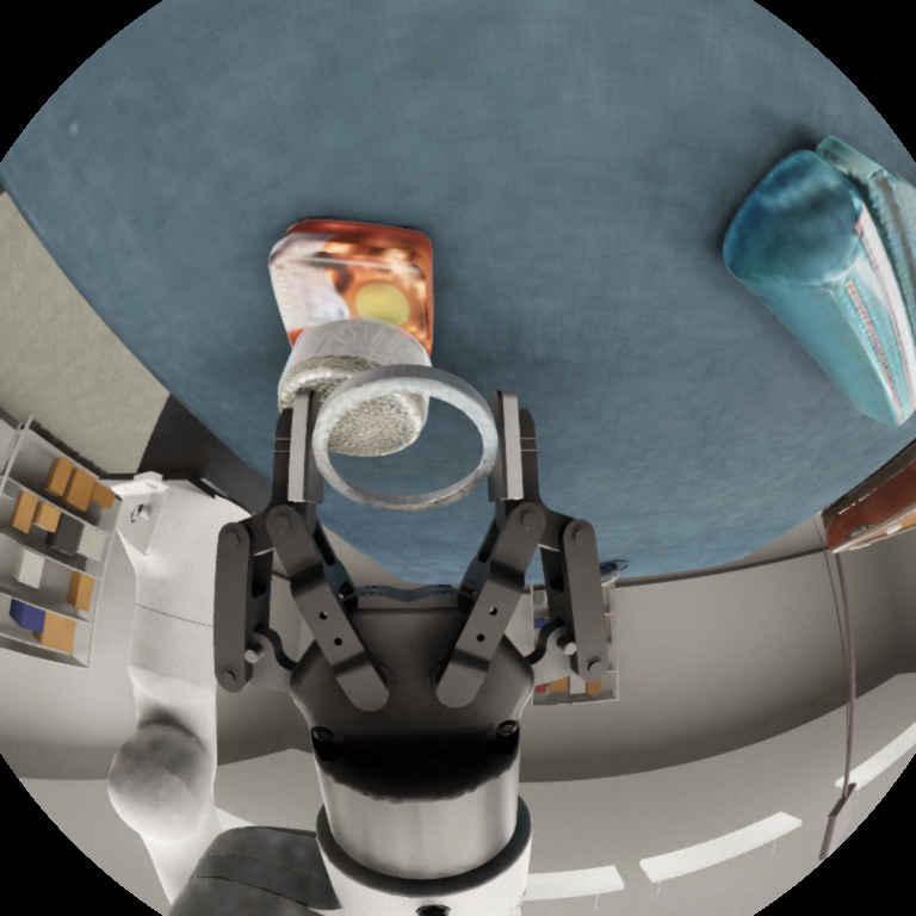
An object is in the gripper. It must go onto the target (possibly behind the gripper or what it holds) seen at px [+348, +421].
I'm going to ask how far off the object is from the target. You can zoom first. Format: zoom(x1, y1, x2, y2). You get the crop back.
zoom(240, 190, 660, 610)
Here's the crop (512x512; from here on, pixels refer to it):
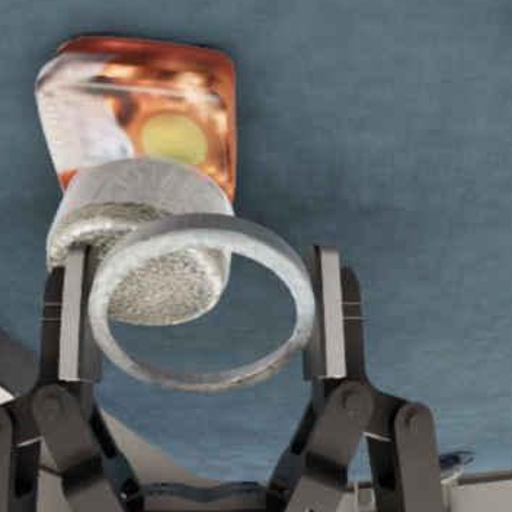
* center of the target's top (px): [132, 283]
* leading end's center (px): [201, 306]
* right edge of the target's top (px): [221, 298]
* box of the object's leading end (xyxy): [93, 212, 311, 374]
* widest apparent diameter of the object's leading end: 219 px
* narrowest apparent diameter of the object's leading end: 162 px
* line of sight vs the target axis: 58°
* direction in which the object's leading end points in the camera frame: [-0.10, -0.72, 0.69]
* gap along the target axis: 10 mm
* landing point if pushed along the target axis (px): [205, 279]
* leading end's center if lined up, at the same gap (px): [126, 309]
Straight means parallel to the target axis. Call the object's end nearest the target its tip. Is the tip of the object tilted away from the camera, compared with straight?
Yes
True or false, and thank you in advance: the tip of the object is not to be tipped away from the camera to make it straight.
True
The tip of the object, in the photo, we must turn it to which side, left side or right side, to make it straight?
right
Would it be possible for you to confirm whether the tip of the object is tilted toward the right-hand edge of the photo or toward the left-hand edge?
It is tilted toward the left-hand edge.
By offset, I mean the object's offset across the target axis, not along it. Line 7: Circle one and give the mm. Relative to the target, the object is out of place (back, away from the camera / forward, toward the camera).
Forward, toward the camera, 9 mm
